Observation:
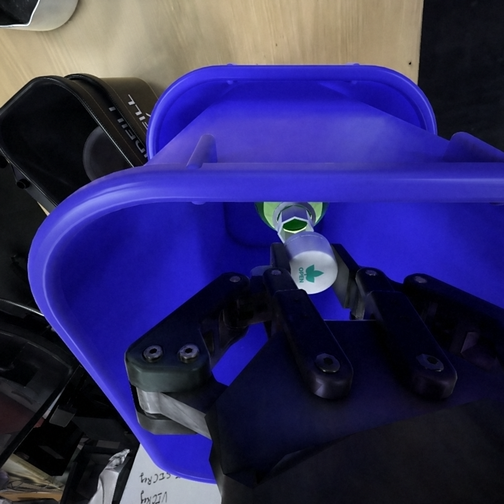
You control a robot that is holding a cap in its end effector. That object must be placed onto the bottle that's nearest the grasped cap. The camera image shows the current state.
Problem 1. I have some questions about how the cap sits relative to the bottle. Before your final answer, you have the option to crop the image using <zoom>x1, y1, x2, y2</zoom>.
<zoom>240, 200, 350, 310</zoom>
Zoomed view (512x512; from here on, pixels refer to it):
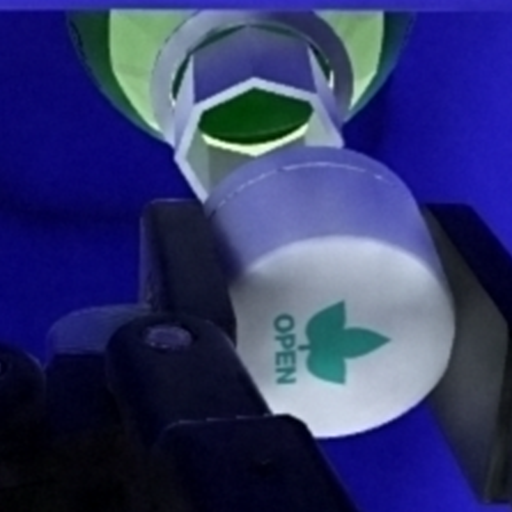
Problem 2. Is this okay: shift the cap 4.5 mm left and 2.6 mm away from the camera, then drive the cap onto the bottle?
No. Swing the cap's rear end 3 degrees left, pivoting on its leading end. Then make that move, and guide it straight on.
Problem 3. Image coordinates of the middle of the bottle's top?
[258, 152]
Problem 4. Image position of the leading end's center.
[304, 245]
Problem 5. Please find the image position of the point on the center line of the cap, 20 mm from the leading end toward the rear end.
[328, 341]
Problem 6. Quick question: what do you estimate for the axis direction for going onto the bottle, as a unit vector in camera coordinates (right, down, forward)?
[0.07, -0.57, 0.82]
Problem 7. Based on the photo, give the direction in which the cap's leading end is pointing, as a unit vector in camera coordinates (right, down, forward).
[0.02, -0.56, 0.83]
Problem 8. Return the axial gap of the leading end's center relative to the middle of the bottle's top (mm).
28.8 mm
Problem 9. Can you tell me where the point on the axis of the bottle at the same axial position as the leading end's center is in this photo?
[271, 265]
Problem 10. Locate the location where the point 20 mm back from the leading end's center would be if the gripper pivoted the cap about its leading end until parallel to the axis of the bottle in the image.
[319, 343]
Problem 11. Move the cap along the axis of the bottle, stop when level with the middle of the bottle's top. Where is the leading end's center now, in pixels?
[287, 133]
